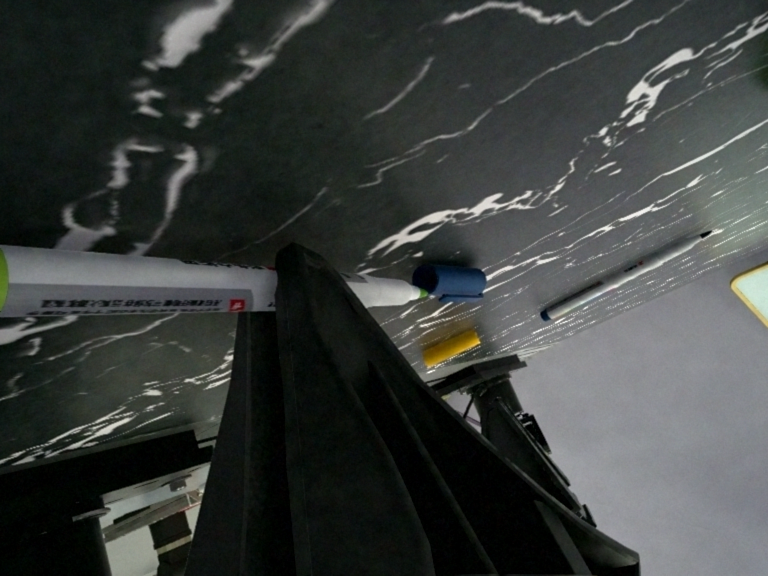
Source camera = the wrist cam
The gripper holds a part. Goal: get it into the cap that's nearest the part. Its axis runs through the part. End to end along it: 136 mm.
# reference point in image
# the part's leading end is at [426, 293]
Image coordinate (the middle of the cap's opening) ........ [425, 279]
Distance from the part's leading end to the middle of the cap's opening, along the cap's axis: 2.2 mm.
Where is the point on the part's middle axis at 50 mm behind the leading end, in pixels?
[334, 290]
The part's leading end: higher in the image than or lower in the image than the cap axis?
lower
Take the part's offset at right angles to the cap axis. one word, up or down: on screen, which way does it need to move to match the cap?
up
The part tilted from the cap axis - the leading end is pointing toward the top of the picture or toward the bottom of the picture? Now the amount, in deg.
0°
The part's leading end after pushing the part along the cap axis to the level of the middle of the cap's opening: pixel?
[429, 293]
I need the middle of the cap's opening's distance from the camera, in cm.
19.1 cm
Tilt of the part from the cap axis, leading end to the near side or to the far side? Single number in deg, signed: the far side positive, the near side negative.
0
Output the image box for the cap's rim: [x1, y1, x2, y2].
[413, 266, 436, 292]
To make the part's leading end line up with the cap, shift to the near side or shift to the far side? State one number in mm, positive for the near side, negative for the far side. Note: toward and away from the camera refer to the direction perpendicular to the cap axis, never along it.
-2.0
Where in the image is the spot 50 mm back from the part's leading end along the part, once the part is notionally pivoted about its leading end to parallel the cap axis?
[334, 291]
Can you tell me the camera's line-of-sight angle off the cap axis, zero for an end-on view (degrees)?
30°
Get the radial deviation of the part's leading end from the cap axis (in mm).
5.1 mm
